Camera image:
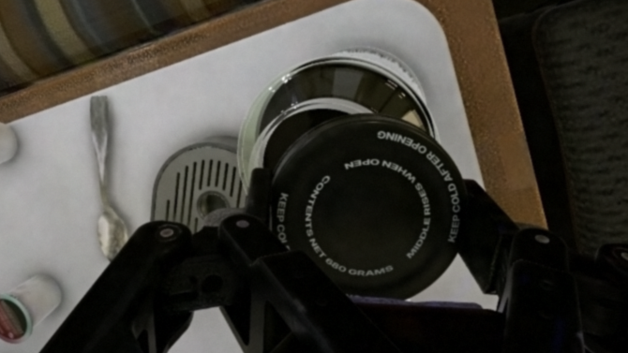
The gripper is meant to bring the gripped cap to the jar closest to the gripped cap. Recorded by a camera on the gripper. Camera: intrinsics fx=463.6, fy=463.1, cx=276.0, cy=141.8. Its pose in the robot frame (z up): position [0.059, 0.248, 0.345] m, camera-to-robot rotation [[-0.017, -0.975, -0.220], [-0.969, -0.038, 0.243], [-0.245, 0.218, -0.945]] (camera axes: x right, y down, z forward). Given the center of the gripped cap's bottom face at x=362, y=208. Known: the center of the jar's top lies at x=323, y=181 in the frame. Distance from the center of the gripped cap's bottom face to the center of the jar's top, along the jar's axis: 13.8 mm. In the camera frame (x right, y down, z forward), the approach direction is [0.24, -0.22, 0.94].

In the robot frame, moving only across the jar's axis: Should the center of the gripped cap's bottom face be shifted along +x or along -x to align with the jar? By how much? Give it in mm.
+x, 4.6 mm

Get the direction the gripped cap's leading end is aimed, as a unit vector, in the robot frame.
[0.01, 0.24, -0.97]

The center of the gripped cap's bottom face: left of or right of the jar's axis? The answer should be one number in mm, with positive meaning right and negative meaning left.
16.4

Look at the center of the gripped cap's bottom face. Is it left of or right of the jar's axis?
Right

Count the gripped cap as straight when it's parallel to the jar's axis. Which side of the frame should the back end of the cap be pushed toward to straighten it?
Left

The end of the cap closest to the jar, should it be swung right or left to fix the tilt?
It should be swung right.
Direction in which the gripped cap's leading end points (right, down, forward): [0.00, -0.23, 0.97]
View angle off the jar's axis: 19°
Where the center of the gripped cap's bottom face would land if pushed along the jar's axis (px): x=365, y=195
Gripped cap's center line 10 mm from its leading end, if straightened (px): x=360, y=219
